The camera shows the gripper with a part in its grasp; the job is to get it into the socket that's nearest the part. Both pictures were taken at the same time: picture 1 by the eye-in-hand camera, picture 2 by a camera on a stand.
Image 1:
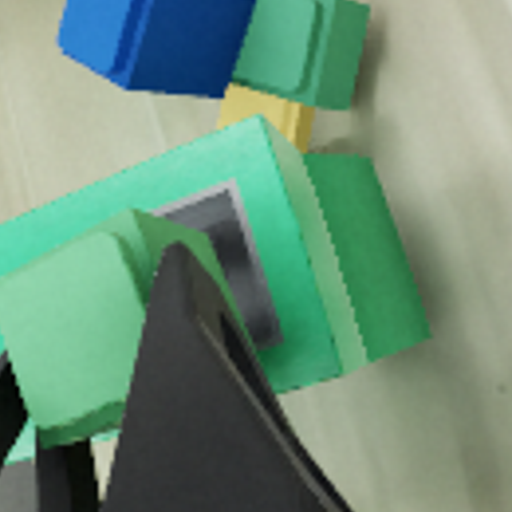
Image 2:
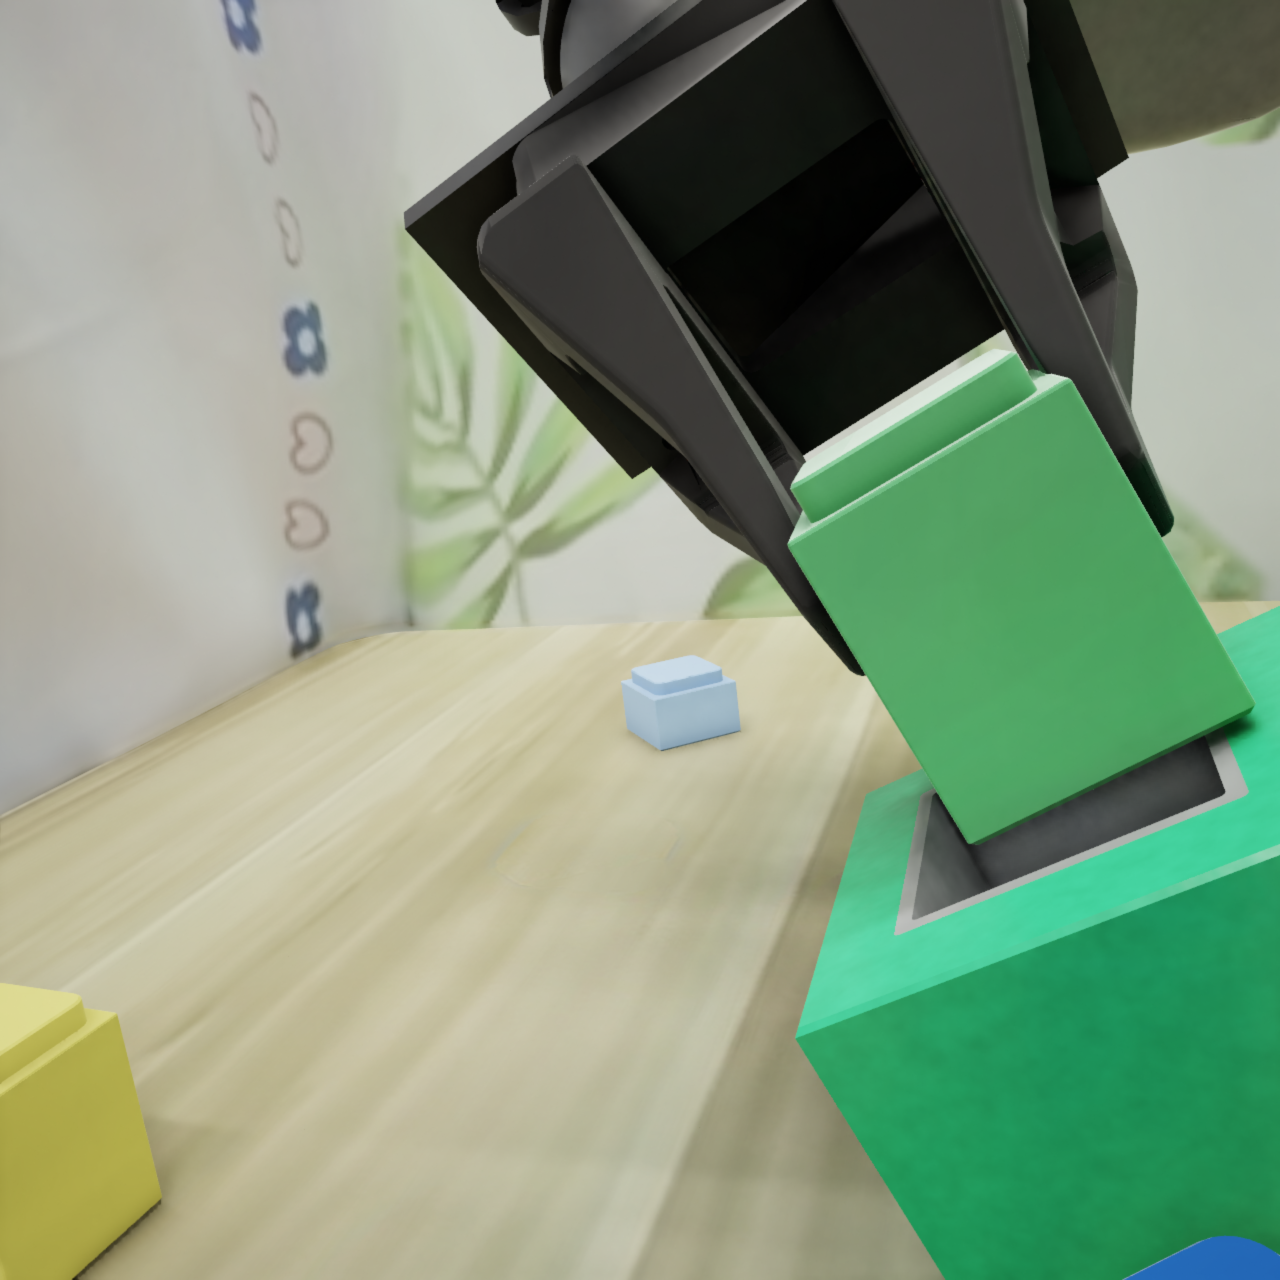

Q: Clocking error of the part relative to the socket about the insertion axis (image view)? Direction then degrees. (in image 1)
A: CCW 7 deg

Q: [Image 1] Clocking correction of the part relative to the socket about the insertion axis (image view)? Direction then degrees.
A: CW 7 deg

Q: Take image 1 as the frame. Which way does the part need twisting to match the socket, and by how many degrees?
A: Clockwise, 7°

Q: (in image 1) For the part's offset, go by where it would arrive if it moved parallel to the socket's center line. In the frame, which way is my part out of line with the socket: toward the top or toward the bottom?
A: bottom

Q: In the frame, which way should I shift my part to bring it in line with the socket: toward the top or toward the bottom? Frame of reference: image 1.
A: top

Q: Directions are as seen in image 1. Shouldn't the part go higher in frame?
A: Yes

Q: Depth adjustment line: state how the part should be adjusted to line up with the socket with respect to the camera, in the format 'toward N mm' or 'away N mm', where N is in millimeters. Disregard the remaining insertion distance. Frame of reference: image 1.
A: toward 2 mm

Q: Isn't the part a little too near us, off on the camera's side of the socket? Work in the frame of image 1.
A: No
